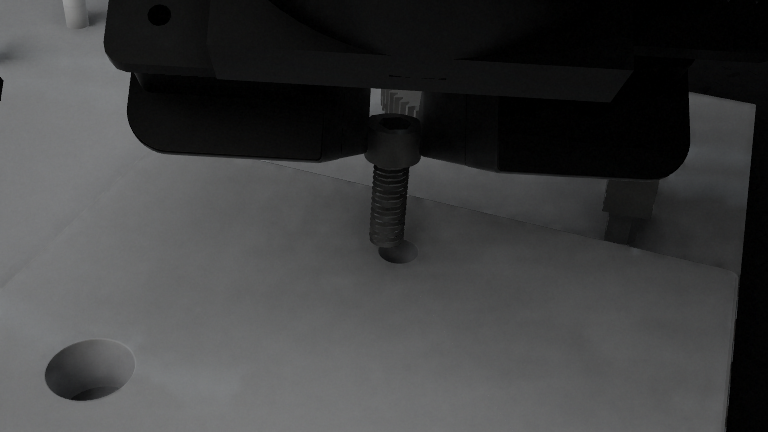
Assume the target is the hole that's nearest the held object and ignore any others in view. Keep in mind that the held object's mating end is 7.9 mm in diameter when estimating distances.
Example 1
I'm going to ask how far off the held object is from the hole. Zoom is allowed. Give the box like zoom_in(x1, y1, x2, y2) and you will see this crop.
zoom_in(240, 140, 450, 350)
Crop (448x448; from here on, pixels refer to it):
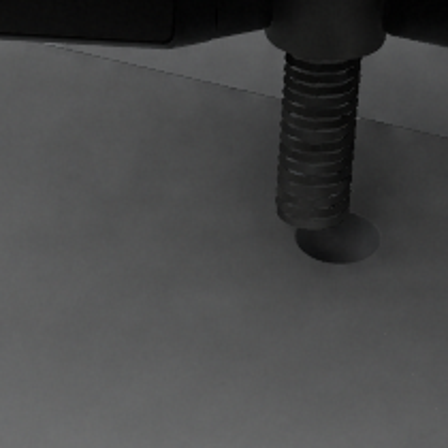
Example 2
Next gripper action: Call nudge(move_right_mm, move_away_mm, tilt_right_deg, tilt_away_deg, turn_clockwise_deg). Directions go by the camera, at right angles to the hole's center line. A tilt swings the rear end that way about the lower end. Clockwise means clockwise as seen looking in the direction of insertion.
nudge(3.0, 1.8, -1, -9, 0)
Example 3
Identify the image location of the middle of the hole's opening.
(338, 236)
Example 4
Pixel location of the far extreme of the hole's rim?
(339, 210)
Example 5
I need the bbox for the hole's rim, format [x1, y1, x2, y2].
[296, 211, 379, 262]
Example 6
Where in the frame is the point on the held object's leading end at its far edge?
(312, 193)
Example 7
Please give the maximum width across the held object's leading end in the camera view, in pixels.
75 px
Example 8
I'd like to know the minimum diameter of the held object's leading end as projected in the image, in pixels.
35 px
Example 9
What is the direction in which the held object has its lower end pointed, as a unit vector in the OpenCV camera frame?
[-0.06, 0.89, 0.46]
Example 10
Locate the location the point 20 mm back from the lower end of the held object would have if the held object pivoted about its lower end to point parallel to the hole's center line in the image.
(320, 52)
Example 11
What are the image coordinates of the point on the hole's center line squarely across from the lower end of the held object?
(340, 202)
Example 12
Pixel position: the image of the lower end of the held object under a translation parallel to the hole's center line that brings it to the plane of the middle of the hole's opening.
(310, 244)
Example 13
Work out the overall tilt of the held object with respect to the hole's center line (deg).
9 deg
